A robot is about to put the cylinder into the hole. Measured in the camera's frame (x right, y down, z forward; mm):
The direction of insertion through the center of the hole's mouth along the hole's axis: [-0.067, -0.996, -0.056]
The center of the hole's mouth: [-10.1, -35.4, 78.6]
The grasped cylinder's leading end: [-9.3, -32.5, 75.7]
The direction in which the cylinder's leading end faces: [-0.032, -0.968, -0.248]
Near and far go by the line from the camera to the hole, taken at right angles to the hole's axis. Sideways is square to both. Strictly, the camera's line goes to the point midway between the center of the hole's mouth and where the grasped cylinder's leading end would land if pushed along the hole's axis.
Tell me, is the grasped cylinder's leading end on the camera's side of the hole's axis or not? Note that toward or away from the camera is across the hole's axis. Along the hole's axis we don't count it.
yes
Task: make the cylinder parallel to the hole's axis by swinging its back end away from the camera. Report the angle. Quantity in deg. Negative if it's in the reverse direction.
-11
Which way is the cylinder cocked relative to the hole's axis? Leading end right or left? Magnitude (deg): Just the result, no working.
right, 1°
